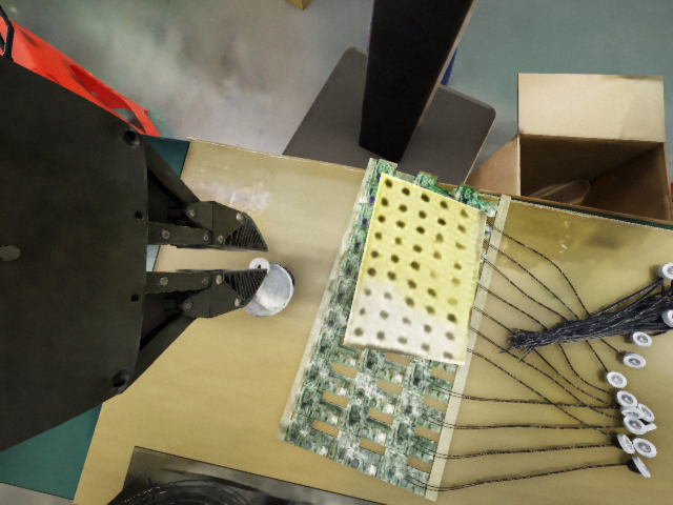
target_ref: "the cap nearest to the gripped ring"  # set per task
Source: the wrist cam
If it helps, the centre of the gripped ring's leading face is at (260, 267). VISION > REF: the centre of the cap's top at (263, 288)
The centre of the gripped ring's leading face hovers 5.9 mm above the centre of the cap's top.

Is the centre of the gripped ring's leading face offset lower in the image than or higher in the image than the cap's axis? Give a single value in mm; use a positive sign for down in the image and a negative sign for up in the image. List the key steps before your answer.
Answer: Leading end at (260, 267), cap at (263, 288)
Gap along the axis ≈ 5.9 mm
Pushed straight on, it lands at (263, 268)
Its miss has a component of 20.3 px up in the image
Scale that way ≈ 1.19 px/mm
Offset = 20.3 / 1.19 = 17.1 mm
So: -17.1
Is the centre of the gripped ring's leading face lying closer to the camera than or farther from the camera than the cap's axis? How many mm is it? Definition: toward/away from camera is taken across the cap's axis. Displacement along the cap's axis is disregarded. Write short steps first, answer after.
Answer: Leading end at (260, 267), cap at (263, 288)
Gap along the axis ≈ 5.9 mm
Pushed straight on, it lands at (263, 268)
Its miss has a component of 3.1 px farther from the camera
Scale that way ≈ 1.16 px/mm
Offset = 3.1 / 1.16 = 2.7 mm
So: 2.7 mm farther
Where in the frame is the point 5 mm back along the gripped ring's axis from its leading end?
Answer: (257, 267)
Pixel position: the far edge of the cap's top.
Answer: (236, 285)
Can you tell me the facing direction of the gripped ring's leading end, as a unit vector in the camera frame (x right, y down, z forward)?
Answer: [0.19, 0.17, 0.97]
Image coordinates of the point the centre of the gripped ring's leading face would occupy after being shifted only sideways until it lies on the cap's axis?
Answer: (260, 288)
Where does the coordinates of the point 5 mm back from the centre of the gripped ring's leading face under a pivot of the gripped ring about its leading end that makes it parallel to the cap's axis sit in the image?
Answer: (258, 267)
